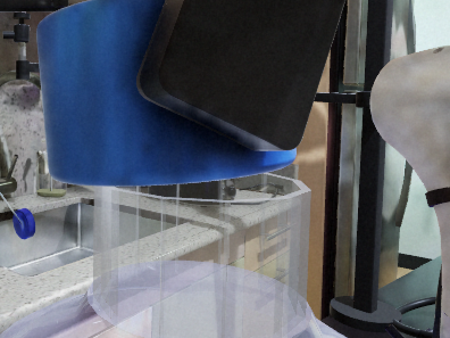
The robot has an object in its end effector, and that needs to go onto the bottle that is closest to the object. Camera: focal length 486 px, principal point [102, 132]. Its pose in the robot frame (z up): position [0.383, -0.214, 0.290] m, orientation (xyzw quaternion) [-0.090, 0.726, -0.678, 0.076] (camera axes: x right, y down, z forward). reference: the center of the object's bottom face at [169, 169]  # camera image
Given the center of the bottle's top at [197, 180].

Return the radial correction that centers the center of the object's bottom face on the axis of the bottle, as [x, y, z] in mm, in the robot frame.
[-4.9, -0.7, 0.0]
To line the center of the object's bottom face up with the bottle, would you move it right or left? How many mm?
5.0 mm right
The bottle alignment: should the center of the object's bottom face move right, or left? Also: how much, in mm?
5.0 mm right
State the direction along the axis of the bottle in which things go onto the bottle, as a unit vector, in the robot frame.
[0.00, 0.00, -1.00]
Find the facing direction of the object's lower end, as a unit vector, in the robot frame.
[-0.10, 0.01, -0.99]
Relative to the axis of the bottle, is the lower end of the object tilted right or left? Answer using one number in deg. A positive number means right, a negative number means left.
+6
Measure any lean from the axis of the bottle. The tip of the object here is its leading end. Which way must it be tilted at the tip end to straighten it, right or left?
left
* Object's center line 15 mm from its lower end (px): [162, 83]
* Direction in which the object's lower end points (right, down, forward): [0.09, 1.00, 0.04]
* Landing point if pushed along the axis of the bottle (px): [168, 179]
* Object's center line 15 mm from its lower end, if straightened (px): [171, 83]
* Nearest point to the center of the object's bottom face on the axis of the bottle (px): [197, 169]
